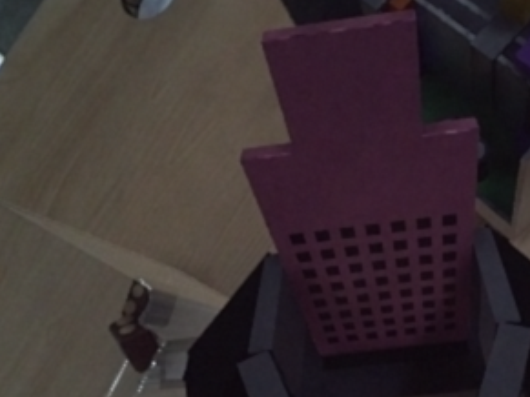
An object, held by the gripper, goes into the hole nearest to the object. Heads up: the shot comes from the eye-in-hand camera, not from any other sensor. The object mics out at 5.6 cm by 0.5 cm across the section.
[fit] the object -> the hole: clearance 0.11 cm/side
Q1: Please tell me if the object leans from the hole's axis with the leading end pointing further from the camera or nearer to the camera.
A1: nearer

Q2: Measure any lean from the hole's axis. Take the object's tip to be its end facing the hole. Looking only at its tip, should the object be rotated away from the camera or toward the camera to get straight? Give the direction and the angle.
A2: Away from the camera, 2°

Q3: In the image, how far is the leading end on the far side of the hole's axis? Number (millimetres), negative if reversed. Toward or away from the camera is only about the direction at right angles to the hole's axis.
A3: 0
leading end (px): (393, 344)
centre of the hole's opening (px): (395, 355)
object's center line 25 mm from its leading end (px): (386, 303)
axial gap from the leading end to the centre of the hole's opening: 8 mm
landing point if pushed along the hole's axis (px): (395, 356)
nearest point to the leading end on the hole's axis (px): (393, 344)
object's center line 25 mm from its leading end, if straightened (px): (386, 305)
